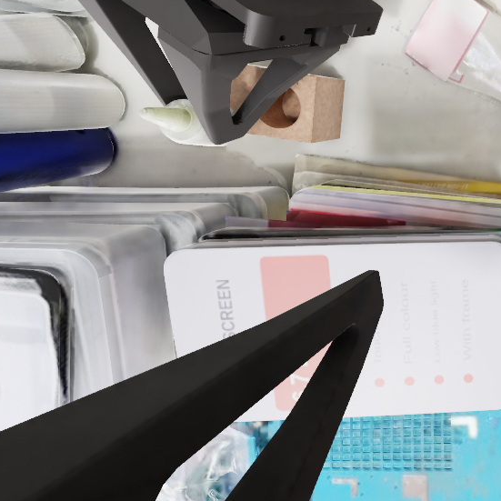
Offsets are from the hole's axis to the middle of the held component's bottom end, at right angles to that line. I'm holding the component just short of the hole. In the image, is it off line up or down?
down
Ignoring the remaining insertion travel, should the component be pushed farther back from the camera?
No.
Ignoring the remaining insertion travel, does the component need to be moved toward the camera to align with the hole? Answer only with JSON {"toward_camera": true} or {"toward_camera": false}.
{"toward_camera": true}
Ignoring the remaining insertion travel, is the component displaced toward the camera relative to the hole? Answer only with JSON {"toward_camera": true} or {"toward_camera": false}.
{"toward_camera": false}
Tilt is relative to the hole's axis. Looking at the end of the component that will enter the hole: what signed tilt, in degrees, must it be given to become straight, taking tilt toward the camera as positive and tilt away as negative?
1.6°
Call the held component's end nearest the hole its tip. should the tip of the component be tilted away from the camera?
no
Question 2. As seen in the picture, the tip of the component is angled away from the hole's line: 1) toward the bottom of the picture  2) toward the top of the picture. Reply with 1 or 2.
1
